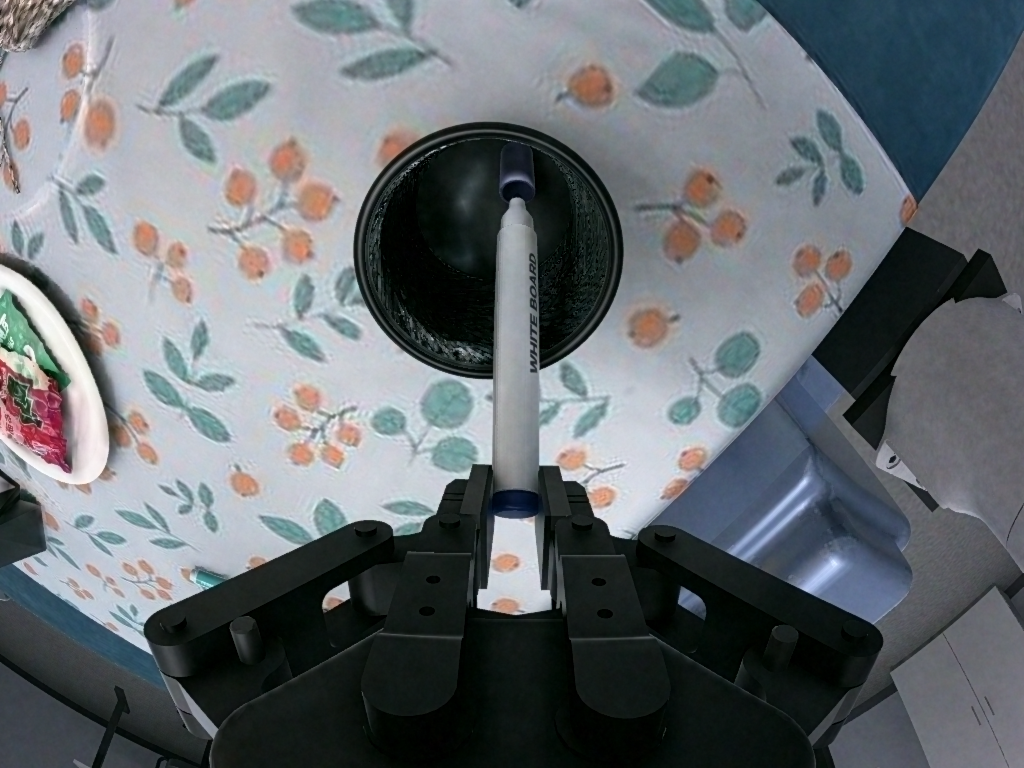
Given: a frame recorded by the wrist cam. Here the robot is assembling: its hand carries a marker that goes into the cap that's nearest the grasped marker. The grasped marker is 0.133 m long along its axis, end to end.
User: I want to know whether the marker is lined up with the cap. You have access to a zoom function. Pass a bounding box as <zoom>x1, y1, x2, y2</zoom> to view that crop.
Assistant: <zoom>450, 120, 580, 250</zoom>
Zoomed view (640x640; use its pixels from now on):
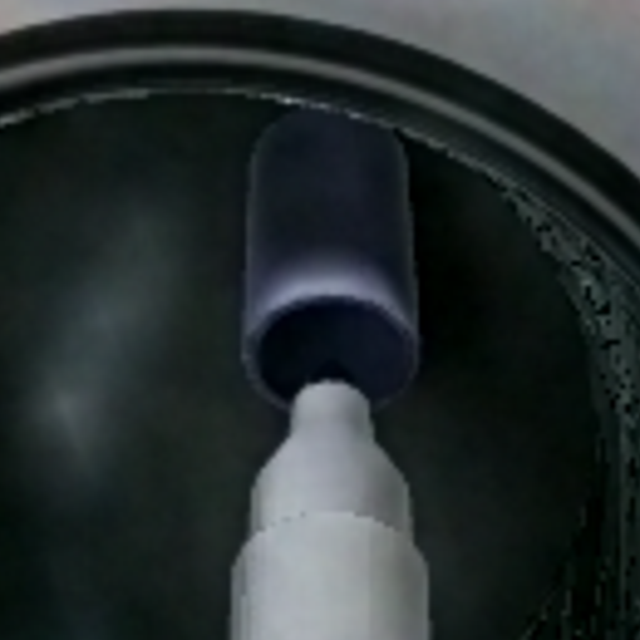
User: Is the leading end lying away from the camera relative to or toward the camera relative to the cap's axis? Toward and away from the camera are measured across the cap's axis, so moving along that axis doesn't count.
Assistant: Toward
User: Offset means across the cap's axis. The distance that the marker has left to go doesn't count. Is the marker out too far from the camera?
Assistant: No
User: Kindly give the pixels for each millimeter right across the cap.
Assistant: 11.1
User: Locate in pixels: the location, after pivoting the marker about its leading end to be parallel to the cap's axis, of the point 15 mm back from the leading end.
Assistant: (332, 483)
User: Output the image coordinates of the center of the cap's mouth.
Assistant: (331, 358)
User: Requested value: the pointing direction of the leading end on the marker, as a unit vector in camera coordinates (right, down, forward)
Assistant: [0.01, -0.89, 0.46]
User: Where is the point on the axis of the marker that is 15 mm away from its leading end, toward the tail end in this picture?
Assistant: (330, 482)
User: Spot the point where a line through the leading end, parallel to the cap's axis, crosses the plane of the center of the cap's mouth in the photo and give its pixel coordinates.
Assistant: (329, 297)
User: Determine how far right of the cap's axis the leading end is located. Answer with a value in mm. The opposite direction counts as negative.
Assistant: -0.1
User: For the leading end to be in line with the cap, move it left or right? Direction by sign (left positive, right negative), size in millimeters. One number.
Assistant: -0.1
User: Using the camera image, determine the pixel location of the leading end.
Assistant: (330, 363)
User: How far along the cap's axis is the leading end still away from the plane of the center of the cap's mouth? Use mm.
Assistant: 9.1 mm
